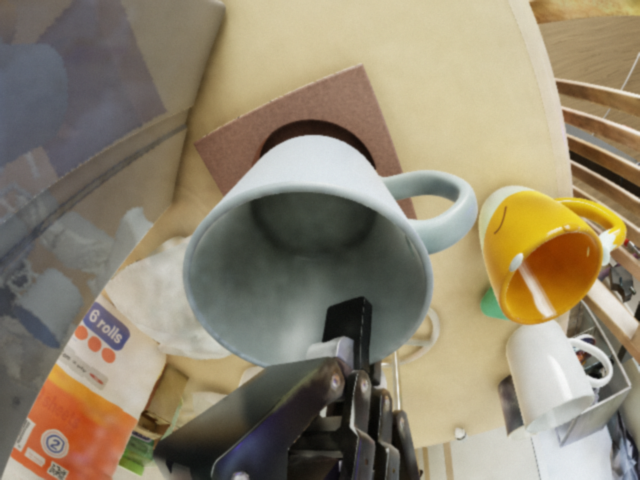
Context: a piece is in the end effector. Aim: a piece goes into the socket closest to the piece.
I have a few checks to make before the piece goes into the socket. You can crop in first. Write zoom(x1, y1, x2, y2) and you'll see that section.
zoom(130, 30, 500, 400)
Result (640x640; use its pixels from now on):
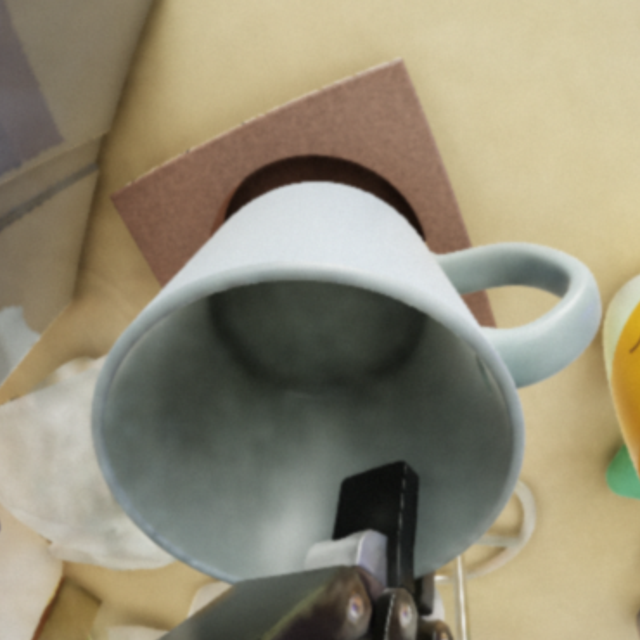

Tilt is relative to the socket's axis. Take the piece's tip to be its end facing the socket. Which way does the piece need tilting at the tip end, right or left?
Right

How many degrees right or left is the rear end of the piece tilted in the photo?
4° right.
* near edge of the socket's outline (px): (348, 159)

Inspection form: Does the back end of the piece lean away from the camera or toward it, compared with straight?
The back end leans 3° toward the camera.

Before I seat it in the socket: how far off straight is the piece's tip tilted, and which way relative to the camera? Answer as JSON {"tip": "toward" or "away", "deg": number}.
{"tip": "away", "deg": 3}
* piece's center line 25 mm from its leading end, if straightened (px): (308, 330)
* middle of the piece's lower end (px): (318, 294)
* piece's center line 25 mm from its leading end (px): (315, 328)
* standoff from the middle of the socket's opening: 25 mm
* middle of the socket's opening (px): (316, 264)
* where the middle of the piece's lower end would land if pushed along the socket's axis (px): (326, 265)
